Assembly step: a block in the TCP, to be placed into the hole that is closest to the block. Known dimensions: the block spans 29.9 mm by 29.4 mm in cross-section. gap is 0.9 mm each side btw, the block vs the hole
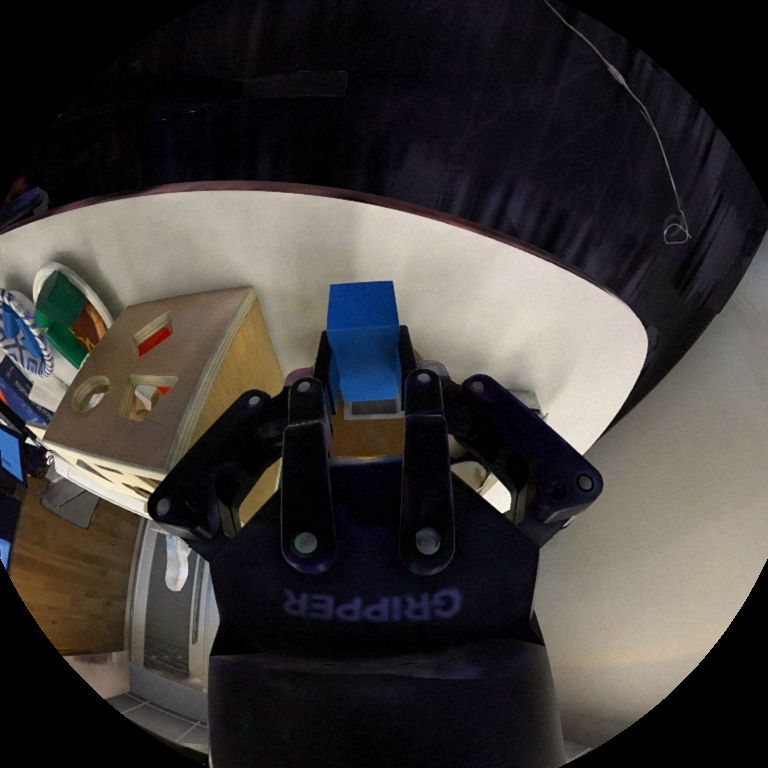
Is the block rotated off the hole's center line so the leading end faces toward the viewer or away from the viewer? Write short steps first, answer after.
Leading end at (368, 378)
50 mm back along its center line: (363, 318)
If it were straight, that would be at (365, 324)
The difference has a component of 6.0 px away from the viewer
At about 1.69 px/mm, that's 6.0 / 1.69 = 3.6 mm
Its tail end leans asin(3.6 / 50) = 4° that way, so its leading end points toward the viewer
Answer: toward
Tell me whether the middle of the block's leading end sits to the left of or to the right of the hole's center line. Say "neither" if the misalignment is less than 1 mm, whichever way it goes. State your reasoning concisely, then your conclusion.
Leading end at (368, 378), hole at (373, 391)
Gap along the axis ≈ 18.4 mm
Pushed straight in, it lands at (369, 392)
Its miss has a component of 3.6 px to the left
Scale that way ≈ 1.55 px/mm
Offset = 3.6 / 1.55 = 2.3 mm
Answer: left
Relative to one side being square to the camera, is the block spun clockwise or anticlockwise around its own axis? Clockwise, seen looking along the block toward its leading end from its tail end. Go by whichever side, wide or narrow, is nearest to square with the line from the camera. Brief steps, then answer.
Across its leading end, its midline runs from (344, 380) to (393, 377)
Square to the camera, that would run from (344, 381) to (393, 376)
So it's rolled about 2° clockwise
Answer: clockwise
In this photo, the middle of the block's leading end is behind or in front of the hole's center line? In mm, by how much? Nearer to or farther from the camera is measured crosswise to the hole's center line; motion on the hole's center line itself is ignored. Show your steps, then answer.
Leading end at (368, 378), hole at (373, 391)
Gap along the axis ≈ 18.4 mm
Pushed straight in, it lands at (369, 392)
Its miss has a component of 0.5 px toward the viewer
Scale that way ≈ 1.39 px/mm
Offset = 0.5 / 1.39 = 0.4 mm
Answer: in front, 0.4 mm
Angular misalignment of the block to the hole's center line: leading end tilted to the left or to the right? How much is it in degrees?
right, 1 degree
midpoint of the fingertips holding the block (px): (365, 343)
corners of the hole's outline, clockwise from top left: (349, 371), (395, 369), (398, 413), (349, 415)
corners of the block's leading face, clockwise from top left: (344, 360), (391, 357), (395, 399), (343, 402)
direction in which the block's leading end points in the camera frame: [0.01, 0.53, 0.85]
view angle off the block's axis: 33 degrees
